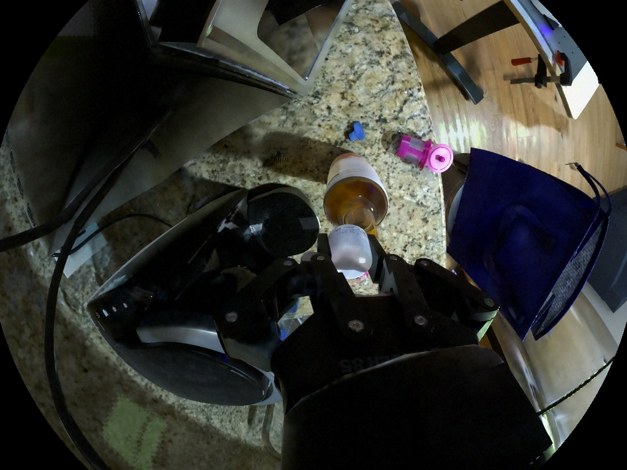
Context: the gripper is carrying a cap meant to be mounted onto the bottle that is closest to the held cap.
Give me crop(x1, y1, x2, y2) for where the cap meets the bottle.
crop(310, 160, 420, 270)
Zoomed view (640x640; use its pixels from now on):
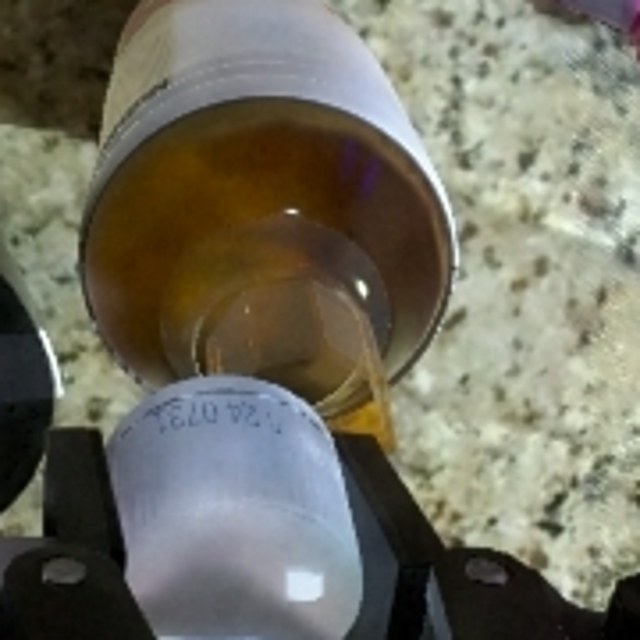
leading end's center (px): (218, 475)
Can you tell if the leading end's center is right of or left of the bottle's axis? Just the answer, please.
left
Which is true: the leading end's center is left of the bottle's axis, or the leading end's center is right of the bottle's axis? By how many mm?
left, 12 mm
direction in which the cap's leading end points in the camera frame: [0.06, -0.58, 0.81]
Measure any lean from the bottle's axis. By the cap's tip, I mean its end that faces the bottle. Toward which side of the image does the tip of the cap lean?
Left
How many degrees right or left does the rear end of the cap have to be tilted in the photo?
2° left.
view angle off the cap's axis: 38 degrees
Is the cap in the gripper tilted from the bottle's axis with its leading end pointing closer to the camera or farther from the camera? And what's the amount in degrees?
closer, 6 degrees
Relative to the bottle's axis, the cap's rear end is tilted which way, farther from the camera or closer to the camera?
farther
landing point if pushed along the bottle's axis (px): (217, 436)
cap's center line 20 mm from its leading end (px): (229, 580)
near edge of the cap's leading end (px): (206, 375)
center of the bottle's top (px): (305, 431)
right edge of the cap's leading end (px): (338, 461)
